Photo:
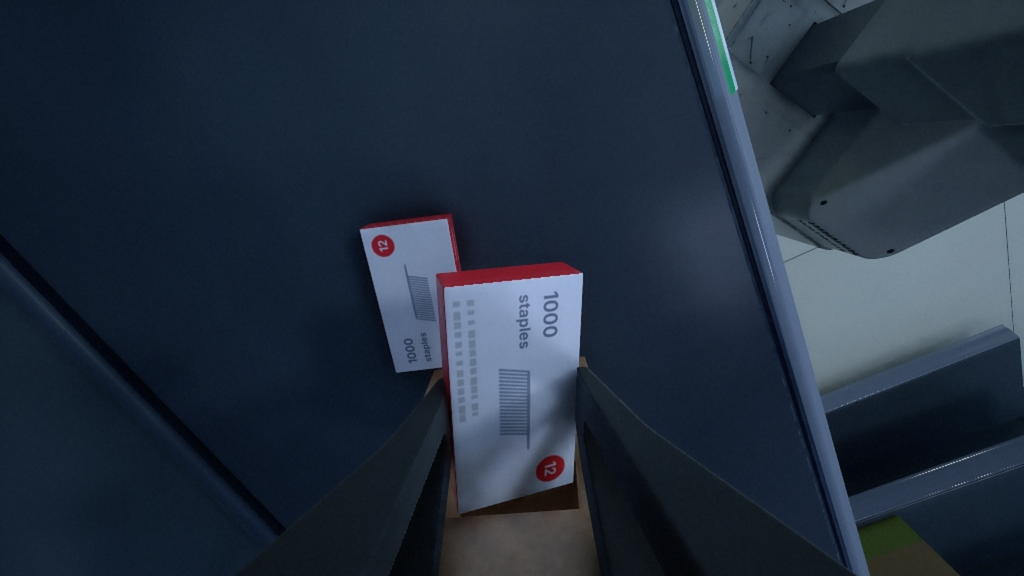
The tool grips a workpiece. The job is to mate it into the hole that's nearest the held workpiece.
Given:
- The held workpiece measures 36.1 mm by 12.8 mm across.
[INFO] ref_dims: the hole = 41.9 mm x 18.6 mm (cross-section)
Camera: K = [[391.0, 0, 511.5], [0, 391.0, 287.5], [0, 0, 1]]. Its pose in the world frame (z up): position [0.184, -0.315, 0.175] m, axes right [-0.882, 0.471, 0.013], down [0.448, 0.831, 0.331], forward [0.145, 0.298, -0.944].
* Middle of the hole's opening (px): [512, 487]
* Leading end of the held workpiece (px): [511, 482]
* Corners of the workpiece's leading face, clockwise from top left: [450, 482], [556, 455], [573, 483], [458, 515]
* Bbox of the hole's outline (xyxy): [440, 460, 584, 518]
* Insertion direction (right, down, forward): [0.11, 0.94, 0.33]
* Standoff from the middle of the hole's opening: 0.0021 m
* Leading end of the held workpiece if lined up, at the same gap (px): [511, 482]
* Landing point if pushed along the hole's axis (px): [512, 487]

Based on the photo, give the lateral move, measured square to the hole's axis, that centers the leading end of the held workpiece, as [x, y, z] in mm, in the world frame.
[0.1, 0.0, -0.1]

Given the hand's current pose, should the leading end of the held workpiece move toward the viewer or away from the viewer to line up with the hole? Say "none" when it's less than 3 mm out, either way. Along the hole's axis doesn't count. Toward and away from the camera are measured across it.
none

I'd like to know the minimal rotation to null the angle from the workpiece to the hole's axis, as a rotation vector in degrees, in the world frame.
[-2, 1, 6]

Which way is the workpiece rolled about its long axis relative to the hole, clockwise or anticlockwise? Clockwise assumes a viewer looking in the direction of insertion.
Anticlockwise

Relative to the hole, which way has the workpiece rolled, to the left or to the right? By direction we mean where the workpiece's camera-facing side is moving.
Right

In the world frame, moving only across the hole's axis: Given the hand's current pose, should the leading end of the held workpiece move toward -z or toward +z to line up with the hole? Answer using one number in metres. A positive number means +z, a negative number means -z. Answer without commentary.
-0.0001

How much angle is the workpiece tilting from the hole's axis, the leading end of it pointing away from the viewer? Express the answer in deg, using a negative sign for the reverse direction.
-1

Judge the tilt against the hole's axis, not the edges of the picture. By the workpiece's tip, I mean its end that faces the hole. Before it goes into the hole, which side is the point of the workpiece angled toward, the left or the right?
It's angled toward the left.

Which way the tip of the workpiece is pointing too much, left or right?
It points too much to the left.

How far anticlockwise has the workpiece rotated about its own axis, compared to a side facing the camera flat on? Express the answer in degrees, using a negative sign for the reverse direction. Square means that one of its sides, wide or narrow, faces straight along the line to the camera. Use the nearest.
+18

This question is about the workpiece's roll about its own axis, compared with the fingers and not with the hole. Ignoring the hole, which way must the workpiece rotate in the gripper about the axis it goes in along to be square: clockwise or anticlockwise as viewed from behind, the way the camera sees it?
clockwise
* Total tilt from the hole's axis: 6 degrees
